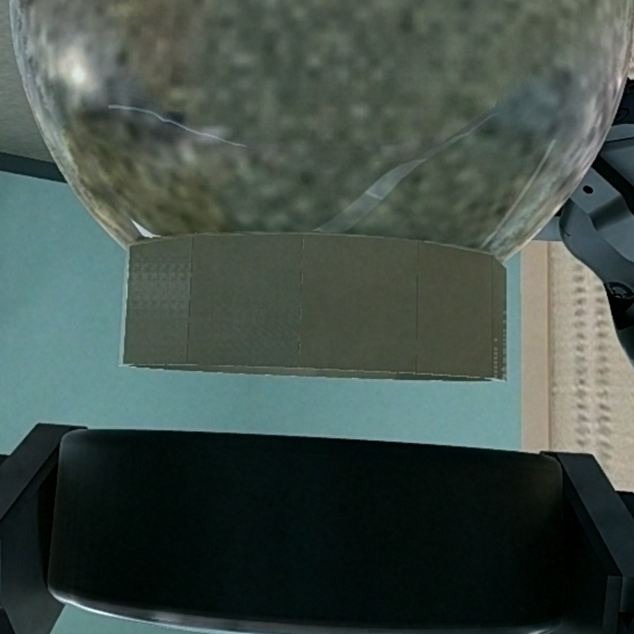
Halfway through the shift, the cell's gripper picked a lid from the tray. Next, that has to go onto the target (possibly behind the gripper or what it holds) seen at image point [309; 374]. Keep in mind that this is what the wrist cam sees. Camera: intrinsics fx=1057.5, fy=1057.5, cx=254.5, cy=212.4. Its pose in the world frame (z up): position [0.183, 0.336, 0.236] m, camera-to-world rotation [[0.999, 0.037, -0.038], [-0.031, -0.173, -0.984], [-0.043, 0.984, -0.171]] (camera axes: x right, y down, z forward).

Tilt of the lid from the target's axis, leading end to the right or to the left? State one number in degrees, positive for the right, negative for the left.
0
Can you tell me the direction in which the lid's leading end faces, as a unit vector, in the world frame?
[0.01, -0.07, -1.00]
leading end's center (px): (308, 444)
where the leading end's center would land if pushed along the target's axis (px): (310, 371)
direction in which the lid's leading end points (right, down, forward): [0.05, -0.97, 0.24]
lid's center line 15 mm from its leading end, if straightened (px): (304, 560)
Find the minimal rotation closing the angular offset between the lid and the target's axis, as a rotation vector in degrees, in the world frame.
[4, 1, 0]
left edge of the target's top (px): (117, 366)
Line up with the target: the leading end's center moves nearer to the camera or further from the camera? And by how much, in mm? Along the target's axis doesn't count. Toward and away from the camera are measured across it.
Unclear from this view: probably between 1.0 mm nearer and 30.0 mm further. I'd look again from closer, or from another side.
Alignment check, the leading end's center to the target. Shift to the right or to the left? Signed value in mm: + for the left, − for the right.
0.2
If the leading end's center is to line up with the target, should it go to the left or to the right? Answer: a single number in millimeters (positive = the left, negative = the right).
0.2
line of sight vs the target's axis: 89 deg
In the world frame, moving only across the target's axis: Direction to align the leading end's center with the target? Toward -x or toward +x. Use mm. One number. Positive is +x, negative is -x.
0.2
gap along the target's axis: 9.7 mm
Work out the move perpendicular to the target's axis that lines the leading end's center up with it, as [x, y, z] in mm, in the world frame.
[0.2, -17.5, 0.0]
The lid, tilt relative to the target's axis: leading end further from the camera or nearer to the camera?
further
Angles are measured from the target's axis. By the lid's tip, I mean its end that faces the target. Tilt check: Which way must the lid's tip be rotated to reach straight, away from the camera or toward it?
The tip must be rotated 4° toward the camera.
